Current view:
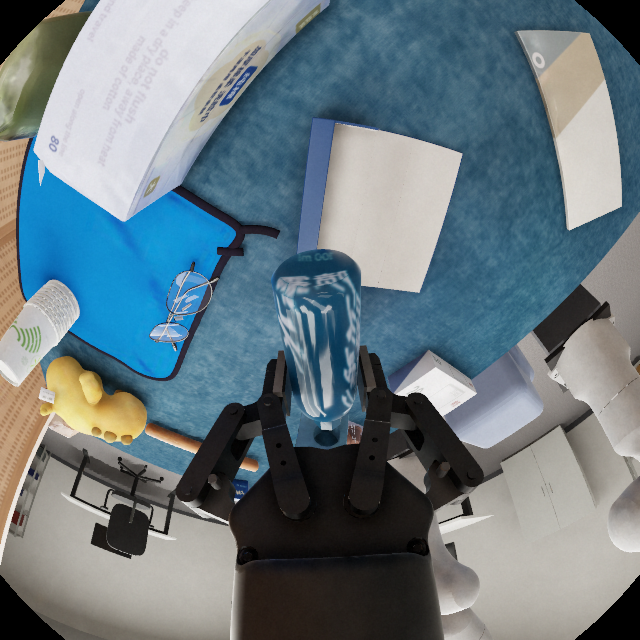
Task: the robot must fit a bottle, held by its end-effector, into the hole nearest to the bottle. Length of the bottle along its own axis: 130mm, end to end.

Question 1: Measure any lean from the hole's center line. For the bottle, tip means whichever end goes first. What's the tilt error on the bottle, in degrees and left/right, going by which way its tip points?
6° right

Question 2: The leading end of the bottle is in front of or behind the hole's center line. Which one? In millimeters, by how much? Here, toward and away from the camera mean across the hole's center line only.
Behind, 3.4 mm

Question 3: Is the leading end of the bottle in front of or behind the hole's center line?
Behind

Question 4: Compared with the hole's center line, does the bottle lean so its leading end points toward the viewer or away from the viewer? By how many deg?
Away, 2°

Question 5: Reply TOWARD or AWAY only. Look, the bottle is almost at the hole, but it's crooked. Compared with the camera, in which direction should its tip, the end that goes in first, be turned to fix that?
TOWARD
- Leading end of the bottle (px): [328, 418]
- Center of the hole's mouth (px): [326, 434]
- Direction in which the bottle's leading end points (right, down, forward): [0.06, 0.77, 0.63]
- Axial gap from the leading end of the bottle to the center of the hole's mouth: 19.0 mm
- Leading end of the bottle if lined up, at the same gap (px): [328, 422]
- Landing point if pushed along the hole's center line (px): [326, 430]
